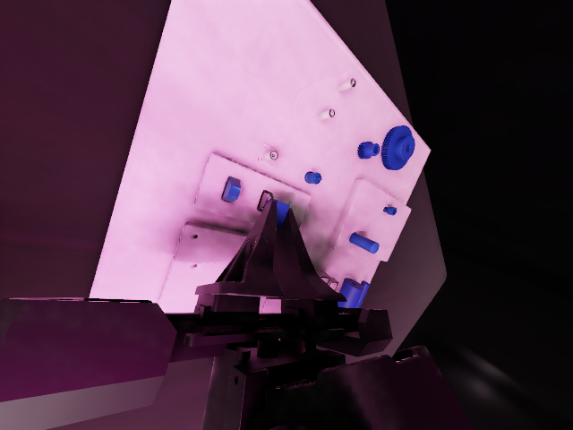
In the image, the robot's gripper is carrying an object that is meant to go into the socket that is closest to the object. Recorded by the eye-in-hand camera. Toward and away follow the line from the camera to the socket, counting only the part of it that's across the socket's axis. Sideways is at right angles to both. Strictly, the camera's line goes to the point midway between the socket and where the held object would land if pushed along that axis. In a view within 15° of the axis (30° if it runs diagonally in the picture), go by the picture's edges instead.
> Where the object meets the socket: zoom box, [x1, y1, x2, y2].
[210, 140, 310, 240]
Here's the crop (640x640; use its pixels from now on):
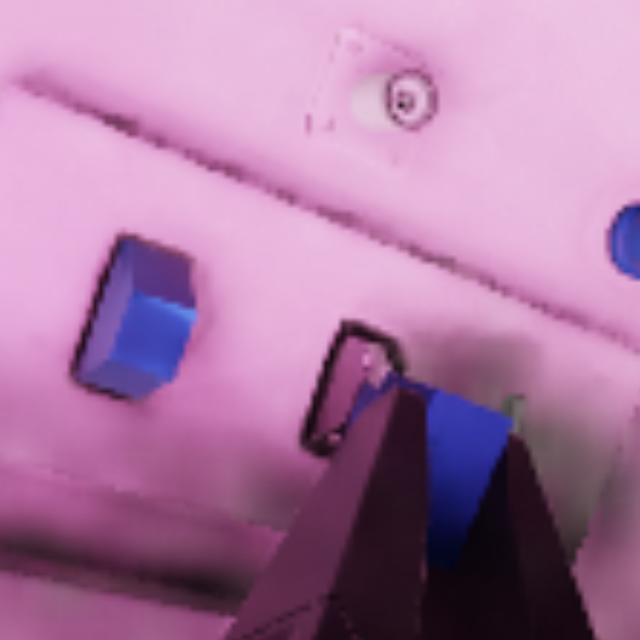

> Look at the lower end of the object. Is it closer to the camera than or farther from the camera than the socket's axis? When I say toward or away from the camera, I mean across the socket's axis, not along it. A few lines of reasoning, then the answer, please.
Leading end at (363, 442), socket at (356, 396)
Gap along the axis ≈ 19.4 mm
Pushed straight in, it lands at (320, 413)
Its miss has a component of 21.1 px closer to the camera
Scale that way ≈ 5.75 px/mm
Offset = 21.1 / 5.75 = 3.7 mm
Answer: closer

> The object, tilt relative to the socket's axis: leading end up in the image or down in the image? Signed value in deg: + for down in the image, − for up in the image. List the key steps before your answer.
Leading end at (363, 442)
20 mm back along its center line: (422, 471)
If it were straight, that would be at (419, 478)
The difference has a component of 8.4 px up in the image
At about 7.66 px/mm, that's 8.4 / 7.66 = 1.1 mm
Its rear end leans asin(1.1 / 20) = 3° that way, so its leading end points down in the image
Answer: 3
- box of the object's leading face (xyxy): [321, 380, 400, 496]
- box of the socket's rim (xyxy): [312, 338, 393, 450]
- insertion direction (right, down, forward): [-0.46, -0.27, 0.85]
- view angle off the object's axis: 25°
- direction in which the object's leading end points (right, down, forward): [-0.48, -0.22, 0.85]
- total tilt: 3°
